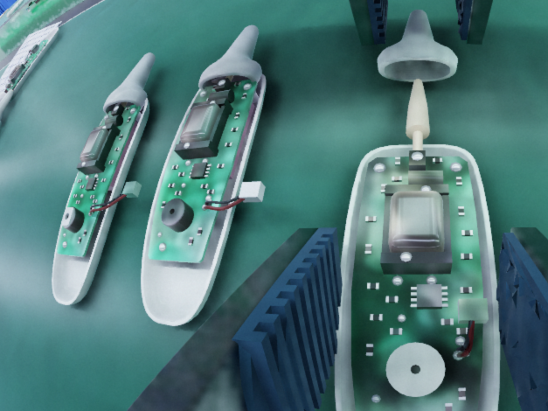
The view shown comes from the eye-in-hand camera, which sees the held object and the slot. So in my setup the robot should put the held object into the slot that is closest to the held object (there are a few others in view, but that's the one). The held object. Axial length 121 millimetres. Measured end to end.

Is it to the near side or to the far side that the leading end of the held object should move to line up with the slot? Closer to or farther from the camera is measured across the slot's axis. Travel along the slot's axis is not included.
Near side

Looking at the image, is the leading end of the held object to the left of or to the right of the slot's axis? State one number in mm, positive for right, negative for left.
0.3

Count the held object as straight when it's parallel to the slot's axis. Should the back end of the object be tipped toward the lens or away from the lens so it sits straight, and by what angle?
Away from the lens, 8°

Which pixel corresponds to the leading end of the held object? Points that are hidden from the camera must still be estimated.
(418, 81)

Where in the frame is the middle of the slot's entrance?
(417, 70)

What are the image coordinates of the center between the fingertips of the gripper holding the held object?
(417, 279)

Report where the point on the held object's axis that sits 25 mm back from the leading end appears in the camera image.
(417, 134)

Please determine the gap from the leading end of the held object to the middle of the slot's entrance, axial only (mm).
3.5 mm

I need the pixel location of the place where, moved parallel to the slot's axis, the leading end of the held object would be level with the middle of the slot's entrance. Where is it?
(418, 74)

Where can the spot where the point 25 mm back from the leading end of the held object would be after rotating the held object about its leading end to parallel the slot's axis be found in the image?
(416, 142)
